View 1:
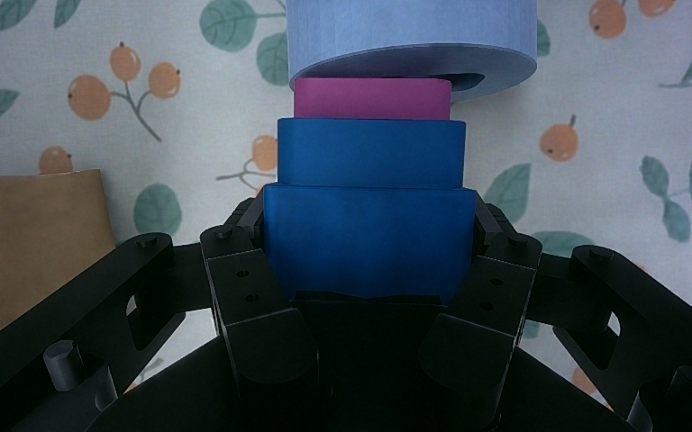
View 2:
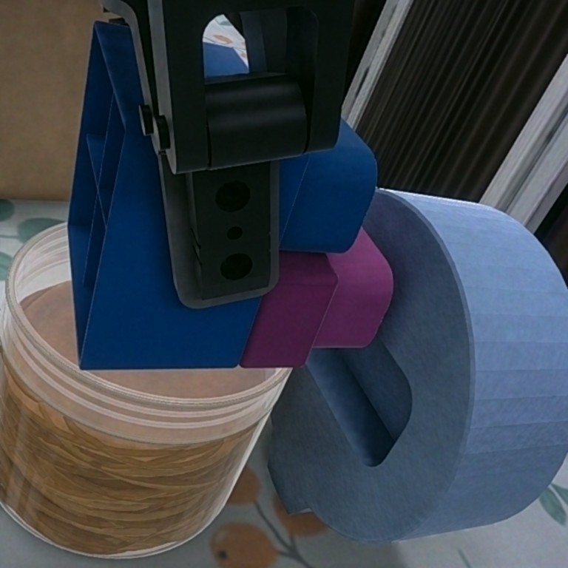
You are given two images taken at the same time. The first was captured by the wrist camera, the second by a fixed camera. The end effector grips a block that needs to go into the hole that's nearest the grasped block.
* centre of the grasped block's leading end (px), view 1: (371,84)
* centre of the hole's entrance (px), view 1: (407,85)
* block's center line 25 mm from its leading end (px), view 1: (369,149)
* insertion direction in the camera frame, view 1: [-0.03, -1.00, -0.07]
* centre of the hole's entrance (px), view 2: (344,360)
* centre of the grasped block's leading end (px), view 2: (341,257)
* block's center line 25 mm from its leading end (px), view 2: (263,252)
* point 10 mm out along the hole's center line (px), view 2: (317,360)
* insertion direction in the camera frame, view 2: [0.87, 0.05, 0.50]
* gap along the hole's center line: 5.0 mm
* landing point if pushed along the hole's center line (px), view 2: (354,259)
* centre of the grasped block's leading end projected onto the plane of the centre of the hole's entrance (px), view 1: (371,70)
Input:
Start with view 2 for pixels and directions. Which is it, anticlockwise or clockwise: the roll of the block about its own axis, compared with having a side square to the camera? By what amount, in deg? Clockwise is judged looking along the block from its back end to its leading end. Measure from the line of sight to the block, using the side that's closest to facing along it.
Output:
33.1 deg clockwise
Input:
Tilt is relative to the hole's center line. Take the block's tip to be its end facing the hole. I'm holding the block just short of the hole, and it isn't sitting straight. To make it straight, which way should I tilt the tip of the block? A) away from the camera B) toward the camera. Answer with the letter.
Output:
A
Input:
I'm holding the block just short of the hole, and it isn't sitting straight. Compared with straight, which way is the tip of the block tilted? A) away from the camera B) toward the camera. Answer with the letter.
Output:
B
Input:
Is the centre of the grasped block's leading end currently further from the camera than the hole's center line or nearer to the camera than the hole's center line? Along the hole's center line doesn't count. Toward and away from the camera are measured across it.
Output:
nearer
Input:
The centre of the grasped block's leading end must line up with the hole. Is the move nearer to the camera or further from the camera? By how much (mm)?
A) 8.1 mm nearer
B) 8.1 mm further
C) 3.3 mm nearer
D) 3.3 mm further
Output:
D
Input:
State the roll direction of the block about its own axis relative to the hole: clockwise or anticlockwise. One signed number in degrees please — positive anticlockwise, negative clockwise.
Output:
0.7
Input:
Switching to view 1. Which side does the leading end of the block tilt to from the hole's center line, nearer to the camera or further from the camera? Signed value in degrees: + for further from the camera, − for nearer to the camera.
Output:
-2.9
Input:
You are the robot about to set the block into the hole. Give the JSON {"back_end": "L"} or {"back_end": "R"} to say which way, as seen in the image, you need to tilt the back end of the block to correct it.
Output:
{"back_end": "R"}
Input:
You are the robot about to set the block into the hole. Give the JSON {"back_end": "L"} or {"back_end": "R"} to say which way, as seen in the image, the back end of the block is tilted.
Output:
{"back_end": "L"}
